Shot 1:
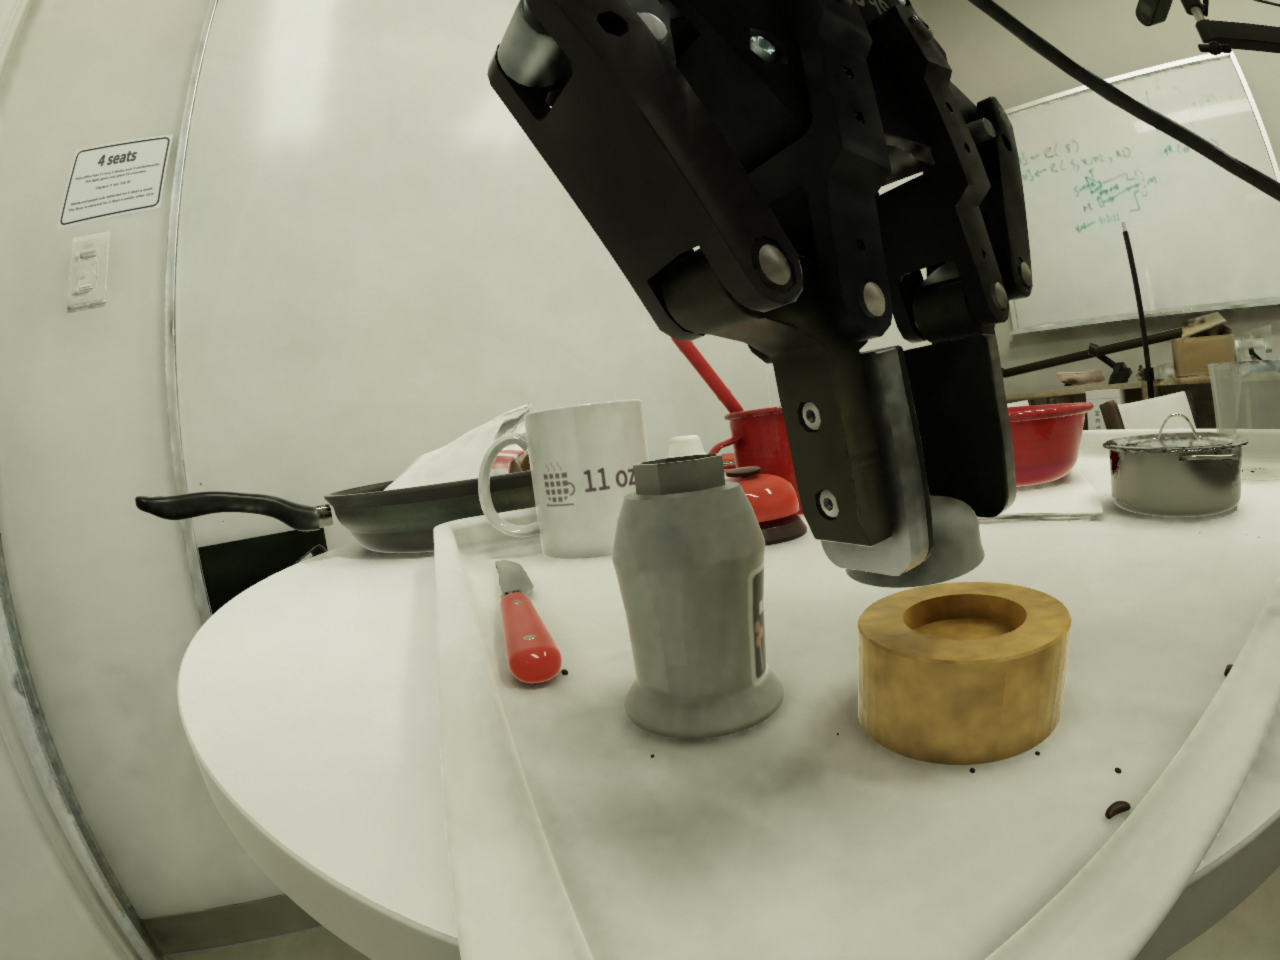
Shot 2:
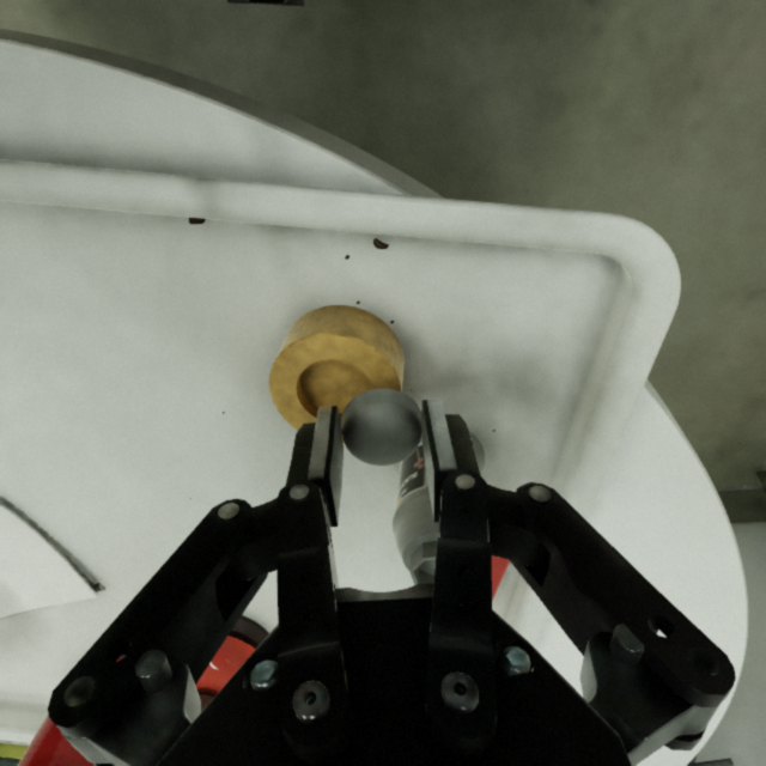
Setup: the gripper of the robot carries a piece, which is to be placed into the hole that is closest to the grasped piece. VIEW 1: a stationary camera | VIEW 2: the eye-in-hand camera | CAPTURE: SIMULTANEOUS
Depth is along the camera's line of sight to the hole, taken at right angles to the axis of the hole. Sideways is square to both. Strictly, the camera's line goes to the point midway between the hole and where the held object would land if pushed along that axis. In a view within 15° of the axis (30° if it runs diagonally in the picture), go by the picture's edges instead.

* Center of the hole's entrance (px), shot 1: [964, 614]
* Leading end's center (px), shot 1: [914, 559]
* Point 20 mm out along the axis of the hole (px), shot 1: [964, 532]
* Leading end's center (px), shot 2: [381, 422]
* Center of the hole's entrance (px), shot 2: [334, 392]
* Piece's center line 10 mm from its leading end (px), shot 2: [382, 439]
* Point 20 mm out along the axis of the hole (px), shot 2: [326, 423]
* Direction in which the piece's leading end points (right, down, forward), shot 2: [-0.03, -0.55, 0.84]
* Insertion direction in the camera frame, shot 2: [0.07, -0.55, 0.83]
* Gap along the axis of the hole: 18.7 mm
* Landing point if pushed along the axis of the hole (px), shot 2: [385, 393]
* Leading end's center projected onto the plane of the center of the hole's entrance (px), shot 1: [915, 642]

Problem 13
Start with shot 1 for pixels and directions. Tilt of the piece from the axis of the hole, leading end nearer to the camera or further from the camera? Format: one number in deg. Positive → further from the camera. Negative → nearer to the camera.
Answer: 5.0

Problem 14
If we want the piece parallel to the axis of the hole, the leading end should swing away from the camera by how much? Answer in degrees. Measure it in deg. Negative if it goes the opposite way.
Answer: -5.0

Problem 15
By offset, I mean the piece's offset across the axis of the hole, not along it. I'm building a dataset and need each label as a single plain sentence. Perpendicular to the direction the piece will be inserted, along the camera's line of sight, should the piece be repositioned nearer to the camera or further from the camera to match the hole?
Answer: It should be repositioned further from the camera.

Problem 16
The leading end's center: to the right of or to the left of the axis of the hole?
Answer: Left

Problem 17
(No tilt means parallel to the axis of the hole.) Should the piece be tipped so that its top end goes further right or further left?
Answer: right

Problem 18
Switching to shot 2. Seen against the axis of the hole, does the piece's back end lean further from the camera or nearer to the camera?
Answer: Nearer

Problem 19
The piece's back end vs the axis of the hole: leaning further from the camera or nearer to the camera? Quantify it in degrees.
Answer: Nearer, 1.6°
